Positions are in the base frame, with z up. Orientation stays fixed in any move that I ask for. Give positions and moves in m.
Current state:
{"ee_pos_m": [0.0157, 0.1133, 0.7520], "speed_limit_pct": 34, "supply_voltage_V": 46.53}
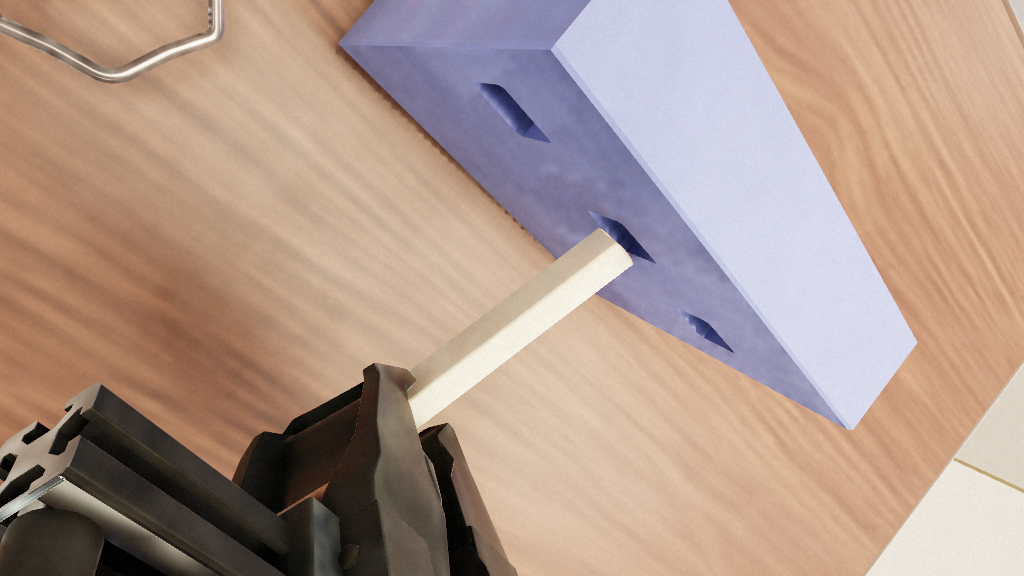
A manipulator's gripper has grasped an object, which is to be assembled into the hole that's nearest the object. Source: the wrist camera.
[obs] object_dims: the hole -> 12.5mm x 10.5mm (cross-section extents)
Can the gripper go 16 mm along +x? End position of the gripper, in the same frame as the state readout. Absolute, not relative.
[0.0317, 0.1133, 0.7520]
